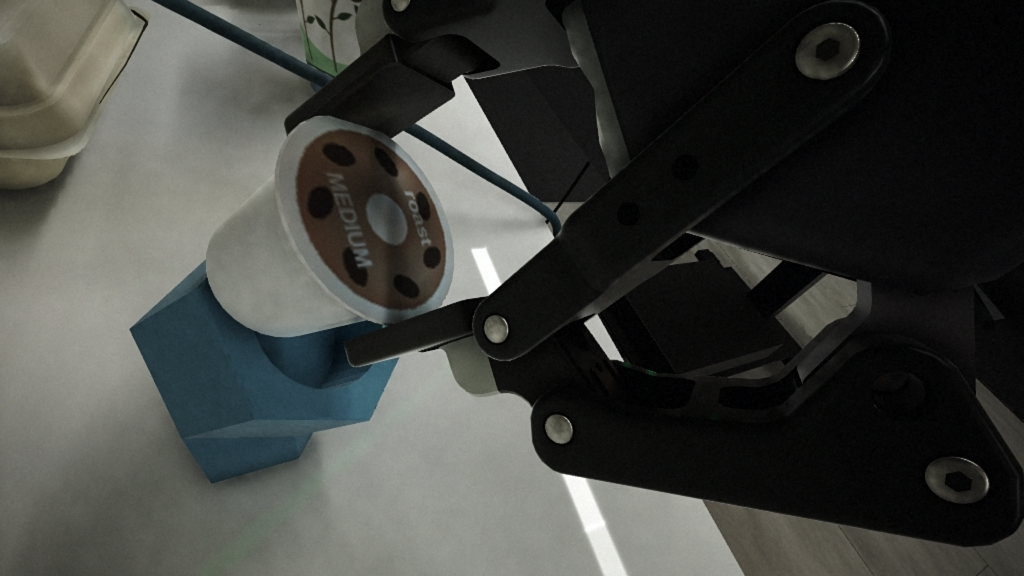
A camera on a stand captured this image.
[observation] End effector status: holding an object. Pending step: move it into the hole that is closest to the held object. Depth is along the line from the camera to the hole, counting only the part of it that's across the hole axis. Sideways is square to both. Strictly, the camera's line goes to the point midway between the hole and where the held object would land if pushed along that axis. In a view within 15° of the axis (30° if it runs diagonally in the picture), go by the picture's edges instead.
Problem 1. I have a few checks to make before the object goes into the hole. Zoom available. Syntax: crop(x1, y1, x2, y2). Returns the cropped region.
crop(0, 40, 500, 540)
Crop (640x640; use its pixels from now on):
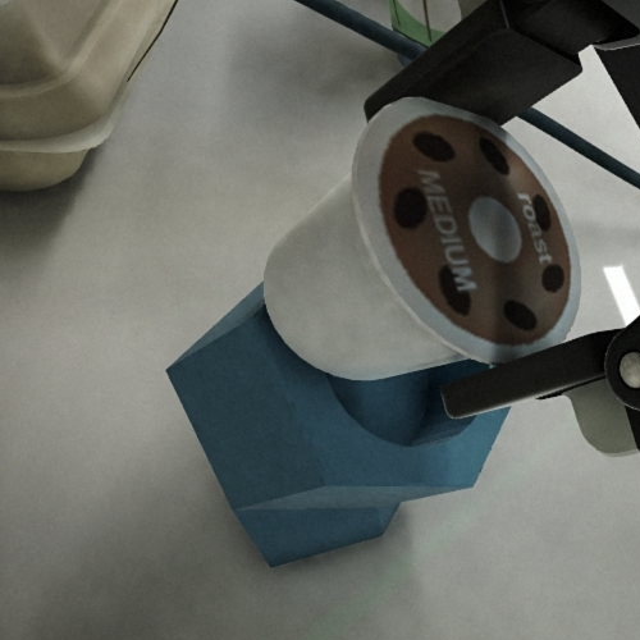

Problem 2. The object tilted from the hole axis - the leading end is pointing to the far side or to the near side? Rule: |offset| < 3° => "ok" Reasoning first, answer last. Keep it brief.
If it were straight, the object would be seen about 36° from end-on
It's seen about 36° from end-on
Its rear end leans 36 - 36 = 0°
Answer: ok

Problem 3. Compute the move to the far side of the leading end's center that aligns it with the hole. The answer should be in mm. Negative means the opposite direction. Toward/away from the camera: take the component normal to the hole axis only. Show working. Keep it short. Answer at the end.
Leading end at [353, 300], hole at [416, 354]
Gap along the axis ≈ 2.6 mm
Pushed straight in, it lands at [346, 303]
Its miss has a component of 35.9 px to the near side
Scale that way ≈ 3.77 px/mm
Offset = 35.9 / 3.77 = 9.5 mm
Answer: 9.5

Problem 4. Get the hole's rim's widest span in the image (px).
186

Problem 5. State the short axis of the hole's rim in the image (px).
159

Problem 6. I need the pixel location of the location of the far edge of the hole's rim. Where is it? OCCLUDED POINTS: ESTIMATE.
[477, 321]

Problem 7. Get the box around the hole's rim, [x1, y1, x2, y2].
[322, 267, 489, 446]

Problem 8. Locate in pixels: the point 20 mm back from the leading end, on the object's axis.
[409, 271]

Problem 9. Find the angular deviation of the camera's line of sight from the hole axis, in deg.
38

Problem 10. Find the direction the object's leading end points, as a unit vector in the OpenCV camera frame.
[-0.83, 0.28, 0.47]

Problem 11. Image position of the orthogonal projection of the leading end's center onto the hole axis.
[423, 351]
